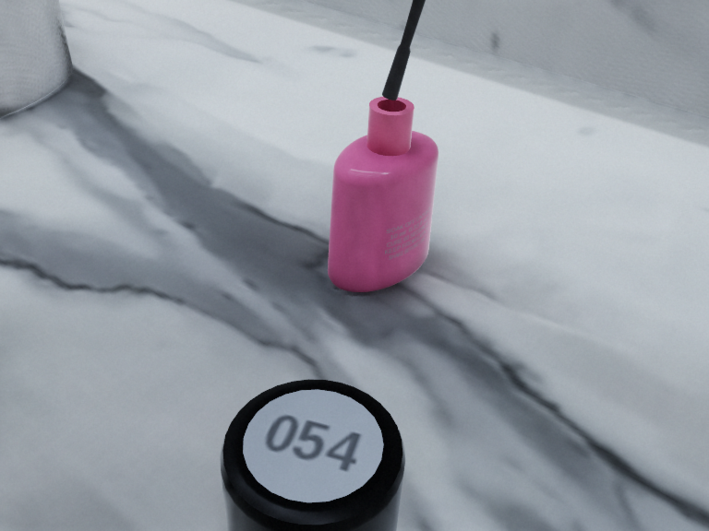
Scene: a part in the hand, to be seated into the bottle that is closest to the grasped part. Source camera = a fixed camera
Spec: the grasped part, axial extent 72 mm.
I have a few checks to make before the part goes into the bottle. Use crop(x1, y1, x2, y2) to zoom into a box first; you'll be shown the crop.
crop(320, 0, 500, 180)
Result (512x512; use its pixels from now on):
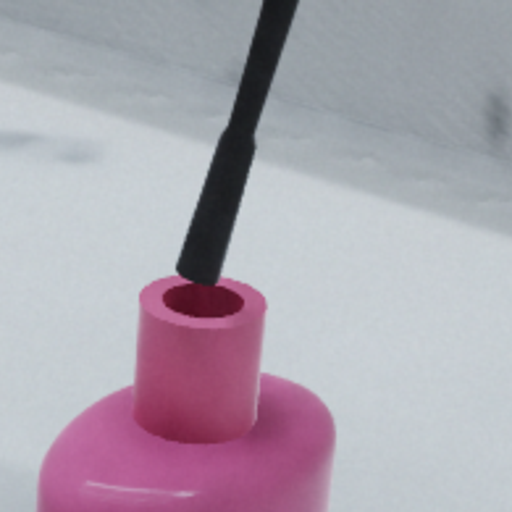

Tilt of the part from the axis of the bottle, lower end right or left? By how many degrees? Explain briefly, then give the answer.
Lower end at [197, 274]
20 mm back along its center line: [267, 45]
If it were straight, that would be at [215, 36]
The difference has a component of 52.3 px right
At about 12.65 px/mm, that's 52.3 / 12.65 = 4.1 mm
Its tail end leans asin(4.1 / 20) = 12° that way, so its lower end points left
=> 12° left

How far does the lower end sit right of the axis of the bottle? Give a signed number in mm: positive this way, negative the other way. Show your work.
Lower end at [197, 274], bottle at [203, 300]
Gap along the axis ≈ 3.0 mm
Pushed straight in, it lands at [194, 306]
Its miss has a component of 7.8 px left
Scale that way ≈ 11.59 px/mm
Offset = 7.8 / 11.59 = 0.7 mm
=> -0.7

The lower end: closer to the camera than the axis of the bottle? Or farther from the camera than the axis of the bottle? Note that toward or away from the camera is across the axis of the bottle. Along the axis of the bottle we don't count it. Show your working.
Lower end at [197, 274], bottle at [203, 300]
Gap along the axis ≈ 3.0 mm
Pushed straight in, it lands at [194, 306]
Its miss has a component of 6.6 px closer to the camera
Scale that way ≈ 4.89 px/mm
Offset = 6.6 / 4.89 = 1.3 mm
=> Closer

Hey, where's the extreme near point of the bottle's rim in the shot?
[201, 318]

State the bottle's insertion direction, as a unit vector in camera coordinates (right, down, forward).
[-0.04, 0.80, 0.60]

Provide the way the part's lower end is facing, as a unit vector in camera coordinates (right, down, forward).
[-0.25, 0.76, 0.60]
